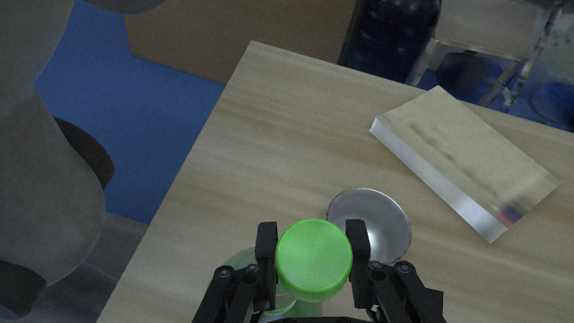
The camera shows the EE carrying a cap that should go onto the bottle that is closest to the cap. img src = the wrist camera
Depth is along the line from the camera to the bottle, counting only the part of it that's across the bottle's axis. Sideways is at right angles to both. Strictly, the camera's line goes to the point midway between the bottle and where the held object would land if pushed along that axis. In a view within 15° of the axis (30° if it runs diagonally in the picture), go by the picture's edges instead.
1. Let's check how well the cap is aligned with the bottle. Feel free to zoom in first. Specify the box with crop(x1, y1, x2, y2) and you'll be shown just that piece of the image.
crop(210, 103, 430, 323)
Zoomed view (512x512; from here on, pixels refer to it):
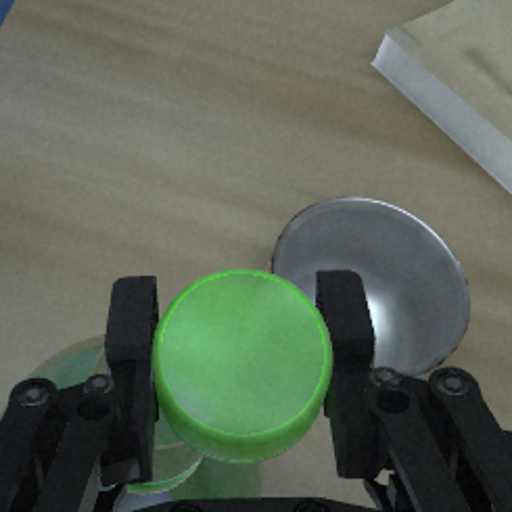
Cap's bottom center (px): (239,376)
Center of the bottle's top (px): (157,386)
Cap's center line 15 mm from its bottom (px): (239,354)
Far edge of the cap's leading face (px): (266,299)
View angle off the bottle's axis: 23°
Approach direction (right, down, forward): [-0.14, 0.59, 0.80]
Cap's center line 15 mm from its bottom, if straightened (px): (256,341)
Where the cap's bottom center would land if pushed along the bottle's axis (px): (232,390)

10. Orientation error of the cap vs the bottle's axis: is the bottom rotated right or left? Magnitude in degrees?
Right, 7°

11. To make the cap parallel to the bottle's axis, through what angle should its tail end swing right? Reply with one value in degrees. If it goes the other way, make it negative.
7

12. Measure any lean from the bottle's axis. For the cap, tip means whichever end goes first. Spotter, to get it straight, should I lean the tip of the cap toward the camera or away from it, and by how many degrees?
Toward the camera, 12°

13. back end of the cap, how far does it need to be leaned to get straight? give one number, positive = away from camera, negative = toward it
+12°

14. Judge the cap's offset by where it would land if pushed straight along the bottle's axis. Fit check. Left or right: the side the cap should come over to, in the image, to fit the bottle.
Left
